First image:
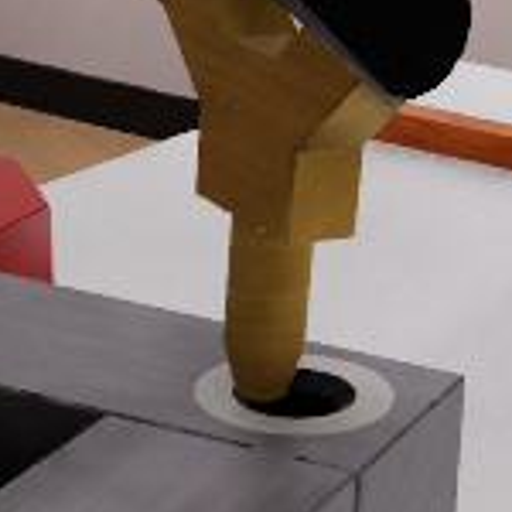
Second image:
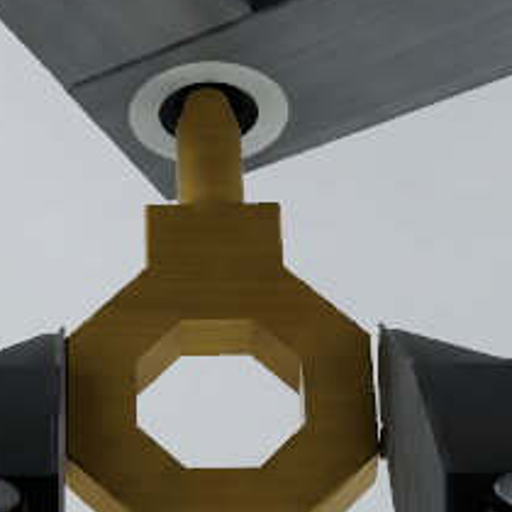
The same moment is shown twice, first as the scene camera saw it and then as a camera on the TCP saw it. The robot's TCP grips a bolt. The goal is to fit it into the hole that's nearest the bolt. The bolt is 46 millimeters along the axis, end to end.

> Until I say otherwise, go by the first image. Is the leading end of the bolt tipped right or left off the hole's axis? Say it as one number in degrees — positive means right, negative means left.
-3.2
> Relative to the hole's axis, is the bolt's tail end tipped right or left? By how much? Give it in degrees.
Right, 3.2°
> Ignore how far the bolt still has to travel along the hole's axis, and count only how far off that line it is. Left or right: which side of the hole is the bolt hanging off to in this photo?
left
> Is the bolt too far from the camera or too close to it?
Too close to the camera, by 2 mm.
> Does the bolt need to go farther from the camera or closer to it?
Farther from the camera, by 2 mm.
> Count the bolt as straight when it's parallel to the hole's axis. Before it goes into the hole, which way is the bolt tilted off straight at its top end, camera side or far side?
Far side
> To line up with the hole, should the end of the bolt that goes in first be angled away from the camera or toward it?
away
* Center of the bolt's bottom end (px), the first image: (260, 393)
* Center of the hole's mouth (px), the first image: (294, 392)
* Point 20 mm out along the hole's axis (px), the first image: (301, 131)
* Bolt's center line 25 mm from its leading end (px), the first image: (286, 53)
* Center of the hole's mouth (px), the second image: (208, 113)
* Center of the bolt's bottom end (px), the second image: (206, 97)
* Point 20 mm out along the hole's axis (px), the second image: (217, 289)
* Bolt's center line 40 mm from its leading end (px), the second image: (222, 490)
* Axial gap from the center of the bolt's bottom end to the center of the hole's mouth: 1 mm
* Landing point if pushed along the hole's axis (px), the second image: (206, 91)
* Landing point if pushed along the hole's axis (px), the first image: (259, 402)
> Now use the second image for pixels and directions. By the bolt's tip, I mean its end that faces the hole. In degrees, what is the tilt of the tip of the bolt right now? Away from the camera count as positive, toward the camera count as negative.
-3.6°
